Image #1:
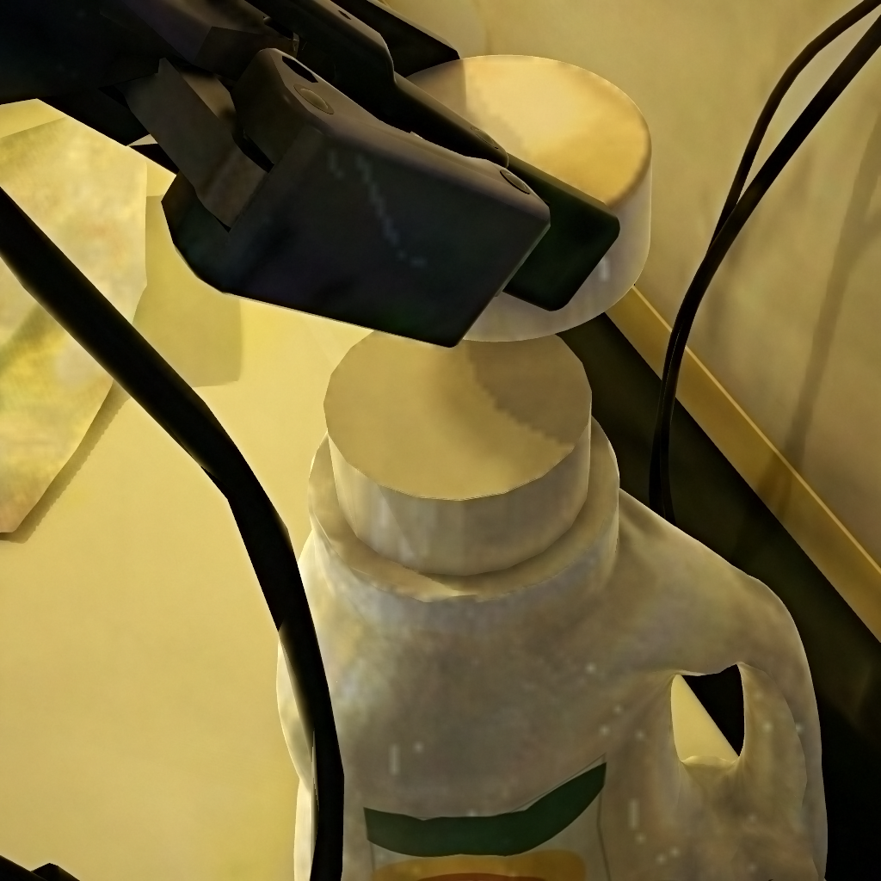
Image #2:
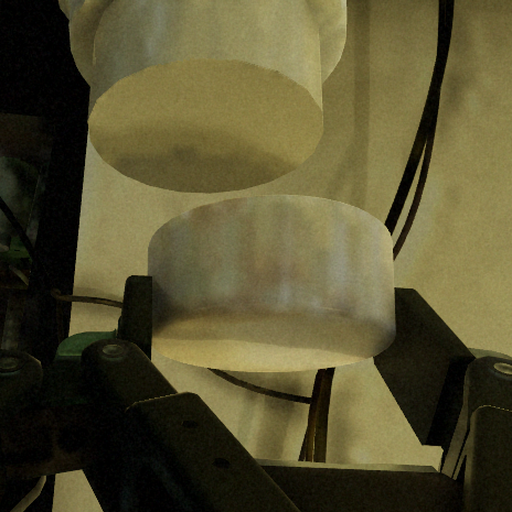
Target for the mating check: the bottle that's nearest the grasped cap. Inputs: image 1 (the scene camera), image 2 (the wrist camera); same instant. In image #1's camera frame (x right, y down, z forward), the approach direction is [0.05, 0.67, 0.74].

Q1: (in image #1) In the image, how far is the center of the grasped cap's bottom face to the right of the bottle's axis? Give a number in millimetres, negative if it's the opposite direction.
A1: 10.5
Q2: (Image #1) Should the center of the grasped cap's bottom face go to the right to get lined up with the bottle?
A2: no
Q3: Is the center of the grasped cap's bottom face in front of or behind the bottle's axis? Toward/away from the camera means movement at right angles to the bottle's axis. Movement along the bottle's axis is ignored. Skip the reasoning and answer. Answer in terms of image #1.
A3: behind
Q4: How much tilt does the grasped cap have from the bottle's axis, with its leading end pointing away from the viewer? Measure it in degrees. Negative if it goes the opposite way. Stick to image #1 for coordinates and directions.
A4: 0
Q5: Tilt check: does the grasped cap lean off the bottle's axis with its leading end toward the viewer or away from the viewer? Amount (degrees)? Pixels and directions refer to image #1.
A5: 0°
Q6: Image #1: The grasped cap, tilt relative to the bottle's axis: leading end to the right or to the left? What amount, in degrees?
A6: 0°
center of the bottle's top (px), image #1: (456, 397)
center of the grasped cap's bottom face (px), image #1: (500, 243)
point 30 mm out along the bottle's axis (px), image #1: (449, 289)
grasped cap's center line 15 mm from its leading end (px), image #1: (498, 186)
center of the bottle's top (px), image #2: (204, 137)
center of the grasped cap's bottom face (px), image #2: (266, 248)
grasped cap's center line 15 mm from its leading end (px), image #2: (266, 302)
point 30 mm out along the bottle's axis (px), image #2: (202, 253)
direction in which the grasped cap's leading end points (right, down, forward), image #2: [0.04, -0.95, 0.30]
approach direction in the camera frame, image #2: [0.04, -0.95, 0.30]
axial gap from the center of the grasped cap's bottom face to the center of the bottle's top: 18.7 mm
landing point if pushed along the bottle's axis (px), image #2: (265, 184)
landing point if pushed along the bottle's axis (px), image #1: (502, 308)
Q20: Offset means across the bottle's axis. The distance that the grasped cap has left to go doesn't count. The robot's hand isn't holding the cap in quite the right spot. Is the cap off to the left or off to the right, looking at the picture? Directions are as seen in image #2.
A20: It's off to the right.
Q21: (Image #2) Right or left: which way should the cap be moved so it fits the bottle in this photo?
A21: left
